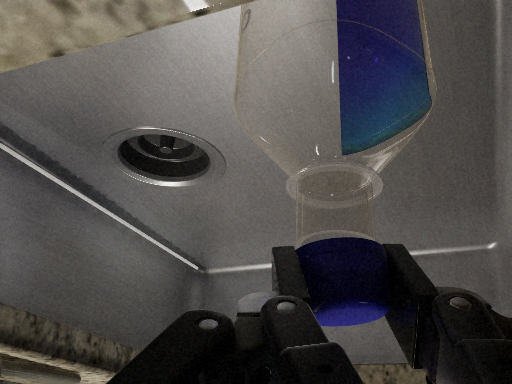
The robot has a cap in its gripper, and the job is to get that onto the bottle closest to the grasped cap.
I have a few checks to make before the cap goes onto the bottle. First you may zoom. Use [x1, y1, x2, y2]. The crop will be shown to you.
[250, 200, 420, 370]
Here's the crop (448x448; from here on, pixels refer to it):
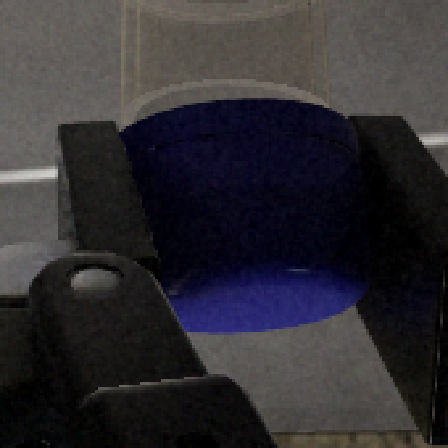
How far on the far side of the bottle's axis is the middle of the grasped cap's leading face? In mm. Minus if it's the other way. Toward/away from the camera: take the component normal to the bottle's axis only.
1.8
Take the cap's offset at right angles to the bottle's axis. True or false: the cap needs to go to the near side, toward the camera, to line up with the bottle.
True
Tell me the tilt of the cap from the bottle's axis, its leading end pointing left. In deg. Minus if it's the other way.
4
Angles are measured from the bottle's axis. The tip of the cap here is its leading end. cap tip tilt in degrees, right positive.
-4
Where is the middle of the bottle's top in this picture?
(225, 120)
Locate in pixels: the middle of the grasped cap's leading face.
(229, 144)
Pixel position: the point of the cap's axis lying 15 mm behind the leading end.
(242, 267)
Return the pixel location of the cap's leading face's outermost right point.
(355, 134)
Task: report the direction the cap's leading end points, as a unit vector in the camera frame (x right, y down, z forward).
[-0.03, -0.89, 0.46]
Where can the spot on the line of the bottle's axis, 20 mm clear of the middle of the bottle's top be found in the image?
(229, 285)
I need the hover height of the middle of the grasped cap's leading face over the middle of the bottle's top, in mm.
2.5 mm
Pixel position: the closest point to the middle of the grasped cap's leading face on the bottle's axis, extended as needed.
(225, 139)
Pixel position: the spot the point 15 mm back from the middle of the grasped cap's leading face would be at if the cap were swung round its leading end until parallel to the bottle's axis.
(232, 267)
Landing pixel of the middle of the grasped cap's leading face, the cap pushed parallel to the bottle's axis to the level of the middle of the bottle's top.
(228, 125)
